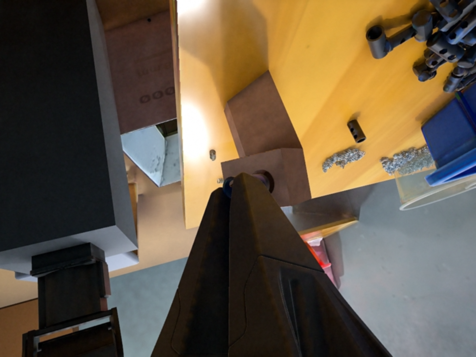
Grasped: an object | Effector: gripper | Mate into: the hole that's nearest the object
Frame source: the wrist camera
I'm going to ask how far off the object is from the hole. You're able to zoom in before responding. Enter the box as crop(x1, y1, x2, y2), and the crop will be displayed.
crop(210, 140, 310, 240)
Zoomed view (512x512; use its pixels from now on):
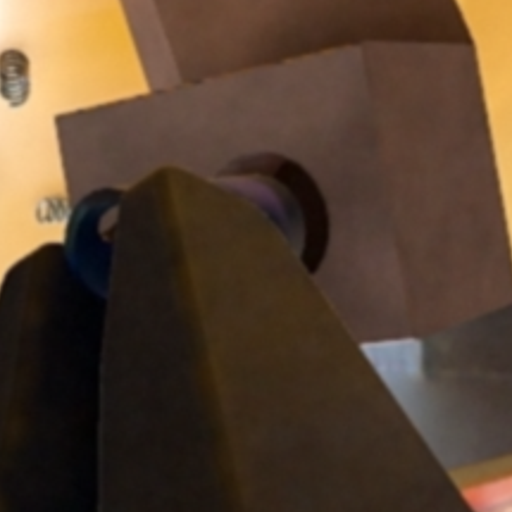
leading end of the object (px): (261, 229)
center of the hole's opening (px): (263, 224)
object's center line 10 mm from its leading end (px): (182, 240)
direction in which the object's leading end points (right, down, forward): [0.63, -0.06, 0.77]
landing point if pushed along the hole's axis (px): (291, 223)
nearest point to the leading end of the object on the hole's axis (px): (232, 229)
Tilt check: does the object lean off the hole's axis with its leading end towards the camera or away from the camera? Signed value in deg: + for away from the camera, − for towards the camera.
-4.7
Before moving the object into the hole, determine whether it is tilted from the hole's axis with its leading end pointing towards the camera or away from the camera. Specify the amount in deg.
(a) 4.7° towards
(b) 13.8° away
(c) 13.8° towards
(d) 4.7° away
a
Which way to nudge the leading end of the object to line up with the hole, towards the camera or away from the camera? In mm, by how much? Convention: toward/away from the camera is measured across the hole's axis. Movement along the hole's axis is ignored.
2.6 mm away
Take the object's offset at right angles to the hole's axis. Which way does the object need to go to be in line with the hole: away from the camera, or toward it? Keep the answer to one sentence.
It needs to go away from the camera.
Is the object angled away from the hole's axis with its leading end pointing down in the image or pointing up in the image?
down
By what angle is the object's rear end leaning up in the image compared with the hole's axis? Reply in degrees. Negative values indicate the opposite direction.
1.6
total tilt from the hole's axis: 5.0°
